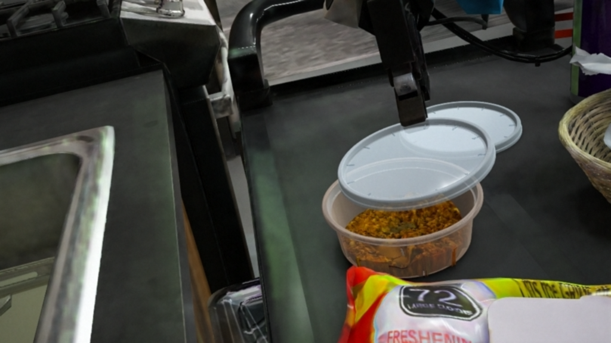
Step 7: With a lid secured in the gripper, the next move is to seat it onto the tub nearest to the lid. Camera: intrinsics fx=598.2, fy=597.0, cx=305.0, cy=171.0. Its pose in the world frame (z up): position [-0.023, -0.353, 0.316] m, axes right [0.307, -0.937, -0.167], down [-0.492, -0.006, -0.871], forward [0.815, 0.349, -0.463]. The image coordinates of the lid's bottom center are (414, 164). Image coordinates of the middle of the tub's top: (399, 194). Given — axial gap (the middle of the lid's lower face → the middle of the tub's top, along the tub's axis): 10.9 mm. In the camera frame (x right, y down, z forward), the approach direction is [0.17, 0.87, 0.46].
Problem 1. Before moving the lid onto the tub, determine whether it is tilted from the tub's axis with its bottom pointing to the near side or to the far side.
far side
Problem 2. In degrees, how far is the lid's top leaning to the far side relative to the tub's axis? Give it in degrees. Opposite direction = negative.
-2
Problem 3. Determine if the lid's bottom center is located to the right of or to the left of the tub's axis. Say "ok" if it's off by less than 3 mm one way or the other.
right
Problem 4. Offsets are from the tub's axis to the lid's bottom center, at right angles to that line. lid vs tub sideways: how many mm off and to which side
13 mm, right
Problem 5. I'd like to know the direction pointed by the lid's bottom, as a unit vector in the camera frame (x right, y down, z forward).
[0.29, 0.83, 0.47]
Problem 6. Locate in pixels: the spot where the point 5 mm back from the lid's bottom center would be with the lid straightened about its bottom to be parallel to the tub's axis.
(413, 158)
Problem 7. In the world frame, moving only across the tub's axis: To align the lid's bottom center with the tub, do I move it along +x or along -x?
-x
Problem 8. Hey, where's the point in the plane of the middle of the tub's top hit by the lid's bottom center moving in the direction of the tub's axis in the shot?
(415, 176)
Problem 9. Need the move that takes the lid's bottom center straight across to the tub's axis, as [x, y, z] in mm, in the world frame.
[-26.4, 7.4, 0.0]
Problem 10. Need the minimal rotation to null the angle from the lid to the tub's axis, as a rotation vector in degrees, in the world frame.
[6, 4, 0]
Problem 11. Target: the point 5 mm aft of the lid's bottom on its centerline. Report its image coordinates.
(413, 158)
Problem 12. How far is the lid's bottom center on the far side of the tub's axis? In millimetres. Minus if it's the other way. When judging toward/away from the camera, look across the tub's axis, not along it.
+24
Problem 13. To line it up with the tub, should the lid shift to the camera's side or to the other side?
the camera's side
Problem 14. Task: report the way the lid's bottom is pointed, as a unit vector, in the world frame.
[0.07, -0.11, -0.99]
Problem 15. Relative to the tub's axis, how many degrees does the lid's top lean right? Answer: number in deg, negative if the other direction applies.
-7
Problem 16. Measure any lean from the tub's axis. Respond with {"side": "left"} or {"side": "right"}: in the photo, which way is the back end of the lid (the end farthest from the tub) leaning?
{"side": "left"}
